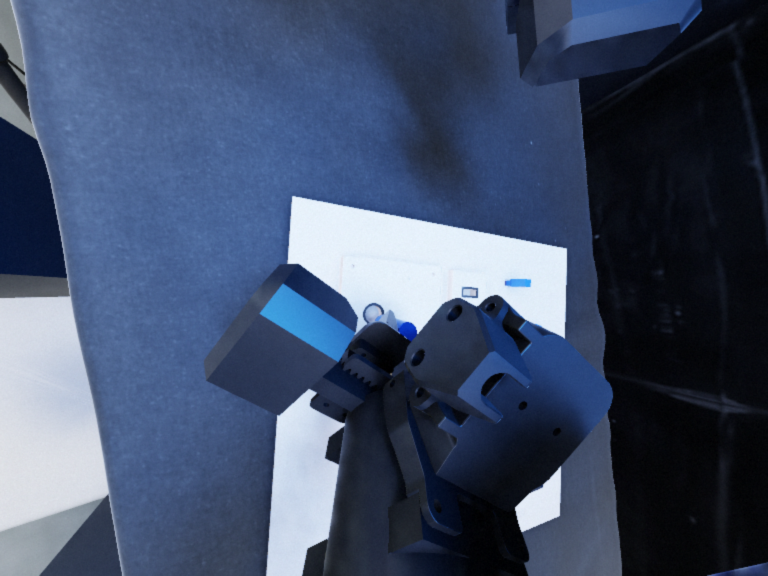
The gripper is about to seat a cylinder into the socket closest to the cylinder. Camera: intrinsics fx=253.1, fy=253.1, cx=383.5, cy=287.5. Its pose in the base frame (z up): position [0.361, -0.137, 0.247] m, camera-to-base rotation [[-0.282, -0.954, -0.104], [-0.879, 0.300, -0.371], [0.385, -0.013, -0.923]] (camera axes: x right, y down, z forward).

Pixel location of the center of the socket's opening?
(373, 314)
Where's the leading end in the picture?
(382, 323)
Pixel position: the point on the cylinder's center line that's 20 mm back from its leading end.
(390, 326)
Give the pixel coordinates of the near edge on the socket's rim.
(365, 312)
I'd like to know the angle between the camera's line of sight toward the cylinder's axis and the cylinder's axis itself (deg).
23
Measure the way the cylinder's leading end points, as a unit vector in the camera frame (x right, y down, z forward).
[-0.37, 0.00, 0.93]
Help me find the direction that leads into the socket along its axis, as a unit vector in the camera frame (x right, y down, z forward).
[-0.38, 0.01, 0.92]
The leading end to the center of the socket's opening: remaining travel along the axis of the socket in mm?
Unclear at this size: about 3 to 28 mm. A closer look would help.
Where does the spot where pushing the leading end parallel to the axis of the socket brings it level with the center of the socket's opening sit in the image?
(374, 321)
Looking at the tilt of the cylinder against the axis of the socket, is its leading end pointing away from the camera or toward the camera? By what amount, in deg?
0 degrees
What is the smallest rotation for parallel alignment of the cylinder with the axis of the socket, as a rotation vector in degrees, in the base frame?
[1, 1, 0]
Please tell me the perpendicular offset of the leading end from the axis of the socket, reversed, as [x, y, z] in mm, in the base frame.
[6.9, -1.1, 0.0]
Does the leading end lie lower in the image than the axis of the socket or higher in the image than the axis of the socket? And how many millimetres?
6 mm lower
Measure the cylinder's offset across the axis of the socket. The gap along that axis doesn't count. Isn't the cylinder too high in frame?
No
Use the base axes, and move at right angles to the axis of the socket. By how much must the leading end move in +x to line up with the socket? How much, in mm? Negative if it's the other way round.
7
